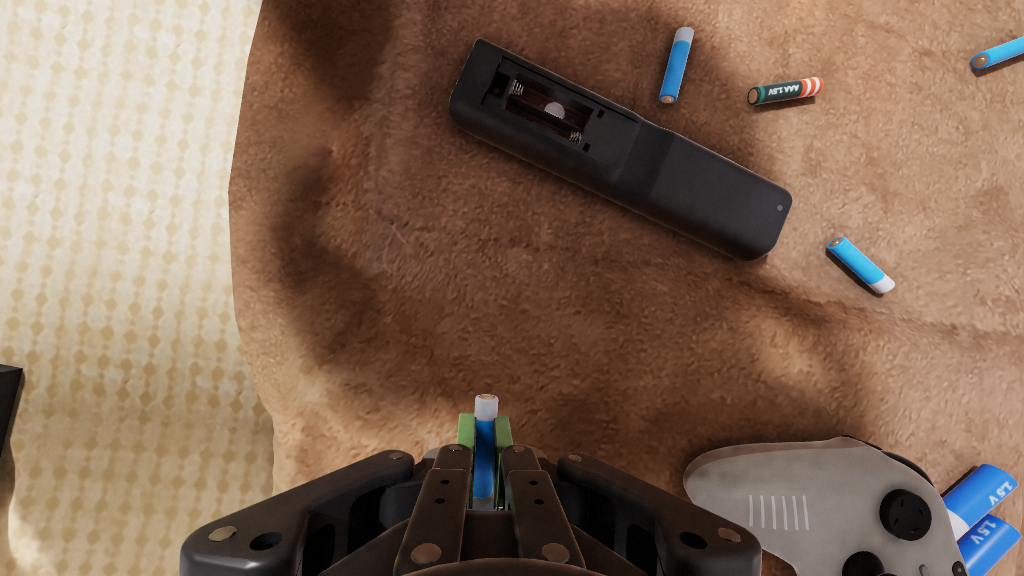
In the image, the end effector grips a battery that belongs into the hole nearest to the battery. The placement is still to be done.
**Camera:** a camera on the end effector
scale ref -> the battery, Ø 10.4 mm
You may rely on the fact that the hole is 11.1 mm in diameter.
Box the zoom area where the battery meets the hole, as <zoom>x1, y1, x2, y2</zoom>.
<zoom>410, 410, 550, 550</zoom>
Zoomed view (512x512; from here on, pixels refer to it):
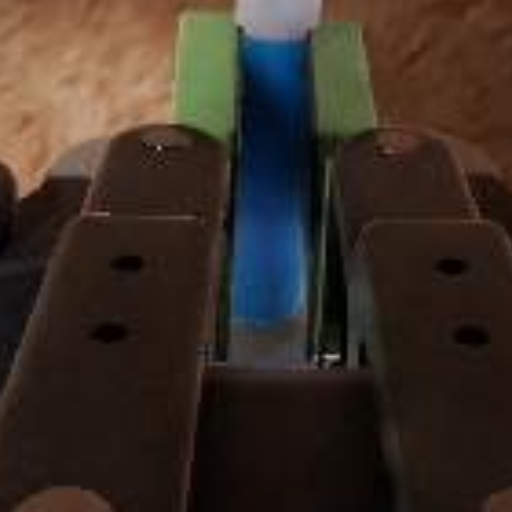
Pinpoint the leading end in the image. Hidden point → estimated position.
(259, 311)
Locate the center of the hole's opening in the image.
(258, 333)
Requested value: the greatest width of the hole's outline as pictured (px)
92 px
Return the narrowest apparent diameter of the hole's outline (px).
51 px
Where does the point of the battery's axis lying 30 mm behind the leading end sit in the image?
(274, 68)
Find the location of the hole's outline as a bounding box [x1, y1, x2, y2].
[212, 308, 304, 360]
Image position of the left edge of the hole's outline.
(212, 331)
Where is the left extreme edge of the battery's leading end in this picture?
(218, 310)
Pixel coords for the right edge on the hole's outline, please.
(304, 336)
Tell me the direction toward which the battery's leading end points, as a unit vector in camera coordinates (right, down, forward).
[-0.06, 1.00, -0.02]
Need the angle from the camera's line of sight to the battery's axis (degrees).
62°
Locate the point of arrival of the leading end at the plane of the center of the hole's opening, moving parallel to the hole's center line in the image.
(259, 319)
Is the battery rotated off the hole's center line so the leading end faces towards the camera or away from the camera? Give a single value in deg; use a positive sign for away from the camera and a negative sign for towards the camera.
0
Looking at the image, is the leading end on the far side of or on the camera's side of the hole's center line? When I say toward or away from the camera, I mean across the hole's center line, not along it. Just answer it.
Far side
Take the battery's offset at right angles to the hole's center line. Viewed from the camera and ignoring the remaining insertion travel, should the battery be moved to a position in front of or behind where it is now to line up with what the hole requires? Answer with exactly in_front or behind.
in_front
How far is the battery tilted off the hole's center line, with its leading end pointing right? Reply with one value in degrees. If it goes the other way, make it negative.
1
